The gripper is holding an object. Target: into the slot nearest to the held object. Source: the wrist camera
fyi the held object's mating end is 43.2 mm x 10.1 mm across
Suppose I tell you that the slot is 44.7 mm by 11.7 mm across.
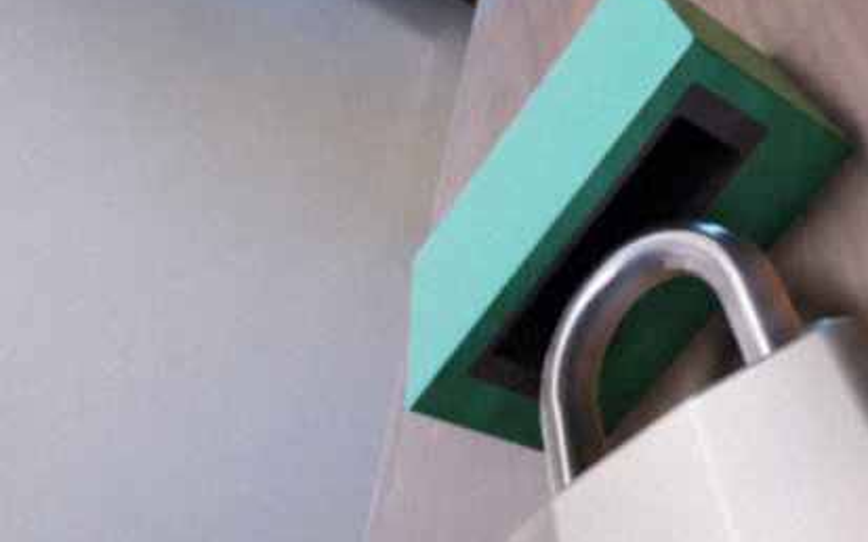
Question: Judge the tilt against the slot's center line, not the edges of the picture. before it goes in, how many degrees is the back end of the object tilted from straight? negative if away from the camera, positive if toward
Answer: -10.7°
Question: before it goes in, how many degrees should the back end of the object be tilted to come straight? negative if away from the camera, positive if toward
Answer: +10.7°
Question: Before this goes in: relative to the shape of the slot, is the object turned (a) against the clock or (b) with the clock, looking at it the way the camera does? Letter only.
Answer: b
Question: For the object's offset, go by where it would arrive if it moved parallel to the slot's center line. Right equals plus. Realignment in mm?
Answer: -1.7 mm
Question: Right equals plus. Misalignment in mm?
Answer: 1.7 mm
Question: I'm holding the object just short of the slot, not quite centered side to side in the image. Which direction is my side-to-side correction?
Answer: Leftward.
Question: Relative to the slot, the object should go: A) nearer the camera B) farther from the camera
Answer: B
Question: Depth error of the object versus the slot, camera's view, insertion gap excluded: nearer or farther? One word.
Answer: nearer
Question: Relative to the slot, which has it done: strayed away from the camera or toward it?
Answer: toward
